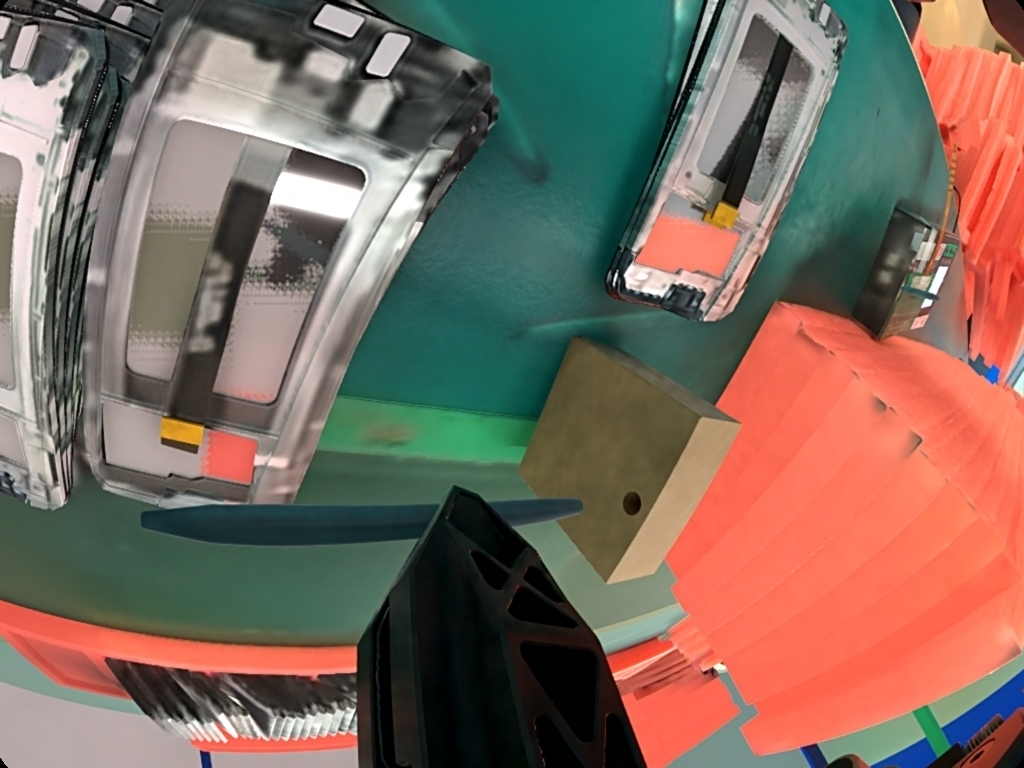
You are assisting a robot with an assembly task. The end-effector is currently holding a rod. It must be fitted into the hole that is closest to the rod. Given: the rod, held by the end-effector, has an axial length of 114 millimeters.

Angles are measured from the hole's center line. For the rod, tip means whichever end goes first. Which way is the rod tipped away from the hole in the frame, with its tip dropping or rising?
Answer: rising

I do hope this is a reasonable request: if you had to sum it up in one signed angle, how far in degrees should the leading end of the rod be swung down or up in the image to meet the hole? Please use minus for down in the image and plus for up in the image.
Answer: -3°

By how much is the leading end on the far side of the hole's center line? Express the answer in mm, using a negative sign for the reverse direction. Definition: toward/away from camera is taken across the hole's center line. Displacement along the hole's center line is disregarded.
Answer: 0.2

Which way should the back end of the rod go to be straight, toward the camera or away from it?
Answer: Away from the camera, by 20°.

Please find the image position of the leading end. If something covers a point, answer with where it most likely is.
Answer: (577,506)

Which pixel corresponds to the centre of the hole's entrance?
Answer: (631,503)

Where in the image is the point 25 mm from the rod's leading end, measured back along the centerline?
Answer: (531,511)

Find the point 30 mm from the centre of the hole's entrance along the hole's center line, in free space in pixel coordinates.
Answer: (565,506)

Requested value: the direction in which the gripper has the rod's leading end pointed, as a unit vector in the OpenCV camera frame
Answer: [0.60, 0.17, 0.78]

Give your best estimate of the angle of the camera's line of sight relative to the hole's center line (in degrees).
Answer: 41

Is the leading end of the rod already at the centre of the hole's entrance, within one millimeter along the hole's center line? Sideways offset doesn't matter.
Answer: No

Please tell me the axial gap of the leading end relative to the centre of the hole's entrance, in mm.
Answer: 25.0

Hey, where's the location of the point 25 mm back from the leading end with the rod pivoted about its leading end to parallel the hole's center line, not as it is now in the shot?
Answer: (508,507)

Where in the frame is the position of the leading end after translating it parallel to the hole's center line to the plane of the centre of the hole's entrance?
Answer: (631,503)

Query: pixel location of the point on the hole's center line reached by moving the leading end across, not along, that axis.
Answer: (578,506)
